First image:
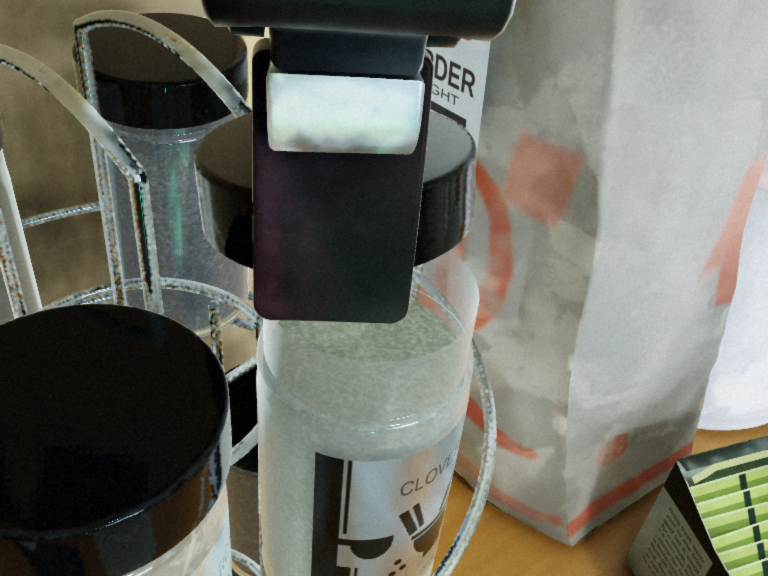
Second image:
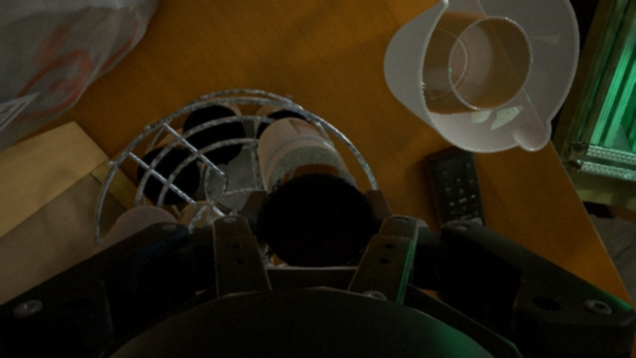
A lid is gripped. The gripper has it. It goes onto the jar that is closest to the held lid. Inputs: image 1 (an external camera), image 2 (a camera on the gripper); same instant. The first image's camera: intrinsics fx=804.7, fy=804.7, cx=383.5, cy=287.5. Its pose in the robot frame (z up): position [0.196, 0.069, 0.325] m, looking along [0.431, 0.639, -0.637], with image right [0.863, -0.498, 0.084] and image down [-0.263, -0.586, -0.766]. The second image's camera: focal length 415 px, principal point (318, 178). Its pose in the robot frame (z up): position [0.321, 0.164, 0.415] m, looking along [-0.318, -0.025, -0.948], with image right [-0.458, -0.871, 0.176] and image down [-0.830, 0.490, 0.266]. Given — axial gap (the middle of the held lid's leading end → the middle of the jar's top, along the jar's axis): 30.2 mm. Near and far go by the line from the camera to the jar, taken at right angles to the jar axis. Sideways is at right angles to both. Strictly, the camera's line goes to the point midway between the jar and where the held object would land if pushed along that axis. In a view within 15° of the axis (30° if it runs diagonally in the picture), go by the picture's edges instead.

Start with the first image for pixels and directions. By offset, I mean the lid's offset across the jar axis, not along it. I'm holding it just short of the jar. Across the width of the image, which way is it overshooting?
To the left.
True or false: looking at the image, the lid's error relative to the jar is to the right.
False
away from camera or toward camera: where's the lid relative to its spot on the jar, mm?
toward camera, 1 mm
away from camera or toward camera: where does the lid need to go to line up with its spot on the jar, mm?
away from camera, 1 mm
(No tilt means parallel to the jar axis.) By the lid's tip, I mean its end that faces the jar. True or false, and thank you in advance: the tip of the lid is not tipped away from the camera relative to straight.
True
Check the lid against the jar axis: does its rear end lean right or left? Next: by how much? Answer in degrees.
left, 6 deg
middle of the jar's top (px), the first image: (366, 343)
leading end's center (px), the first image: (339, 213)
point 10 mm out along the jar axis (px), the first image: (370, 304)
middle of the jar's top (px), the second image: (305, 178)
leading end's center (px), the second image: (316, 212)
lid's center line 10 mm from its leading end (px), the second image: (317, 222)
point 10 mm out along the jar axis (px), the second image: (308, 184)
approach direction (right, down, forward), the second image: [-0.18, -0.27, 0.95]
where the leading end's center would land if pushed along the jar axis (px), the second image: (306, 191)
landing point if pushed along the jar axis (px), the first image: (331, 342)
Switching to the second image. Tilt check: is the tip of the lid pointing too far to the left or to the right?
right
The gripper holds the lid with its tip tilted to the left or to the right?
The tip is tilted to the right.
